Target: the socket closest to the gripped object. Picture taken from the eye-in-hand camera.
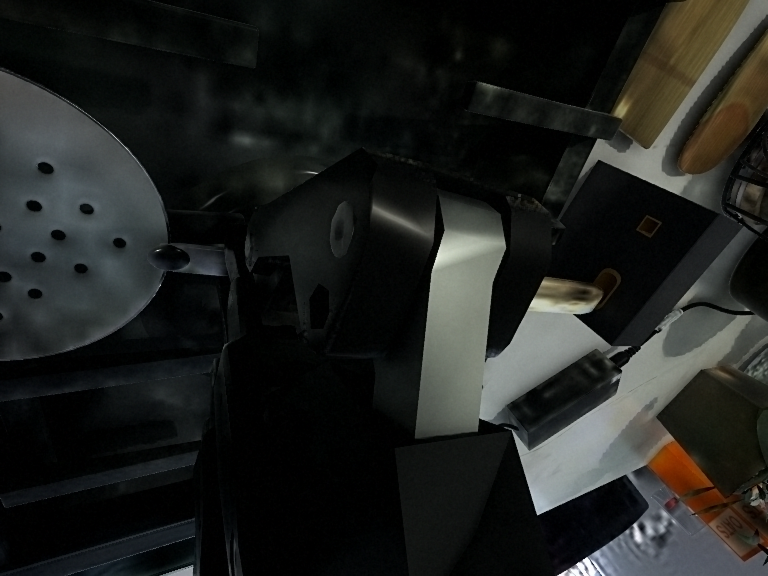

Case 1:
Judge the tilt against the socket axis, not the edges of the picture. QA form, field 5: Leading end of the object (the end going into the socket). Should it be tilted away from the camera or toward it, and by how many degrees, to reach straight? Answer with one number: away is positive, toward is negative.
4.0°
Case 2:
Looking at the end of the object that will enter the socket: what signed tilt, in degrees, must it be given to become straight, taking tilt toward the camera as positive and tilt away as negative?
-4.0°
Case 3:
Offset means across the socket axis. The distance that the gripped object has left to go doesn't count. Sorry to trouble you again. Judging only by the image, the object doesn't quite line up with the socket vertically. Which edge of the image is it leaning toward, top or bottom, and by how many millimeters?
Bottom, 6.7 mm
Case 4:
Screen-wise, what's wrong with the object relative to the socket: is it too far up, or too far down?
It's too far down on the screen.
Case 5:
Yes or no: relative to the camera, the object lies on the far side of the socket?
Yes
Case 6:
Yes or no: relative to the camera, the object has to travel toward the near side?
Yes
